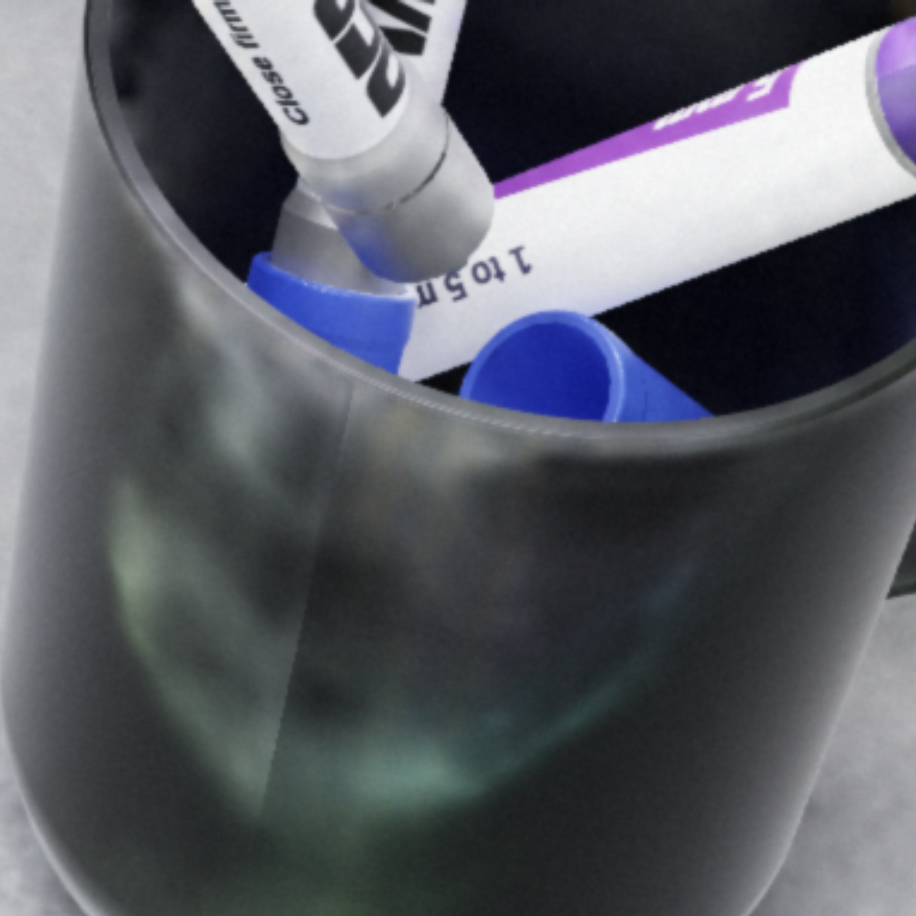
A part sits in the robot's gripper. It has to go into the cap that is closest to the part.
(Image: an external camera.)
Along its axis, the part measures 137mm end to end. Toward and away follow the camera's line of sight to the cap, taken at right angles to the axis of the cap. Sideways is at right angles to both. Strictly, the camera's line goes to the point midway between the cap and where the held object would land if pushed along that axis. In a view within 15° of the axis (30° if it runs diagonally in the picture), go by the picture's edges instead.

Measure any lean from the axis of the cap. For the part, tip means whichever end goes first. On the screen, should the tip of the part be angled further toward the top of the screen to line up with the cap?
Yes
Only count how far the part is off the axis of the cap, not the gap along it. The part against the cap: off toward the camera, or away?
toward the camera
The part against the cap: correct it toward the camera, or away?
away
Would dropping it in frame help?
Yes
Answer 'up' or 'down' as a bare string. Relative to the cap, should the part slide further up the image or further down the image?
down
